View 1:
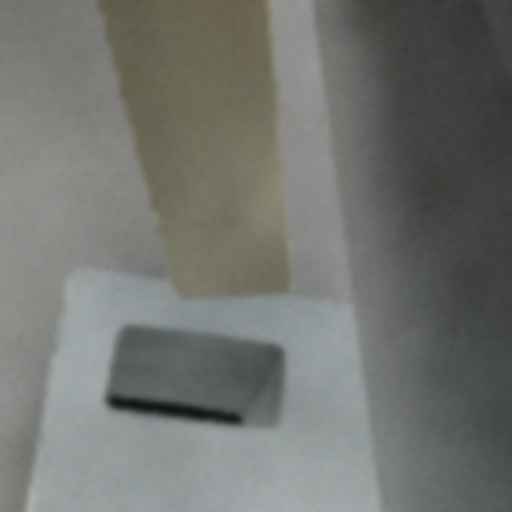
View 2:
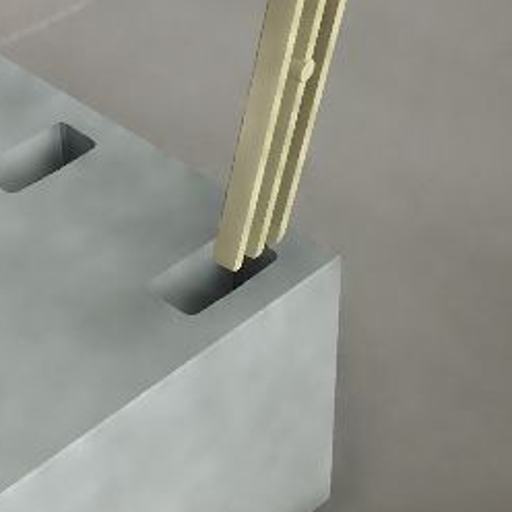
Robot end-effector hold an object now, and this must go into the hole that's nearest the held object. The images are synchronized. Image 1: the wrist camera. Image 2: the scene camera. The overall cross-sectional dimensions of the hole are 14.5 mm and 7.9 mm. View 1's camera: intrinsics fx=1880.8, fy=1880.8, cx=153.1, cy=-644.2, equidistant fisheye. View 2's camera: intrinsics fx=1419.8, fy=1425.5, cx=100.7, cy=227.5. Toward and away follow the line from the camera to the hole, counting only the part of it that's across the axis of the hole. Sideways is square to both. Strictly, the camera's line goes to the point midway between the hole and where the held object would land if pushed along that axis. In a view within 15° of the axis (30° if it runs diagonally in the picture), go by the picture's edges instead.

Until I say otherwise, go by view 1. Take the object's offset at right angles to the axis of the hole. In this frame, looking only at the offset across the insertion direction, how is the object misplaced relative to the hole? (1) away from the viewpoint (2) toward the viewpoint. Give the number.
1

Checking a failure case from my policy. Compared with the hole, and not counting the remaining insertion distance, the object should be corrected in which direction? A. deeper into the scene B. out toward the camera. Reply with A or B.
B

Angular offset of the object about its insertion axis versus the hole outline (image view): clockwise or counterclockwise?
counterclockwise

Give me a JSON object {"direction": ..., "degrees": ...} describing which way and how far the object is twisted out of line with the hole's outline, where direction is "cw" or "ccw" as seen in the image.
{"direction": "ccw", "degrees": 8}

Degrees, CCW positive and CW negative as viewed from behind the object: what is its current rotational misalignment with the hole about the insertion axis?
8°

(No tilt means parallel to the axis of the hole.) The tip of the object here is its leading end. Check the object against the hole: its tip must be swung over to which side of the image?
Left

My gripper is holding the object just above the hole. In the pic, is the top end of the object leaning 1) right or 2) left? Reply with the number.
2

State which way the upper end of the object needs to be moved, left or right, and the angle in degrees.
Right, 13 degrees
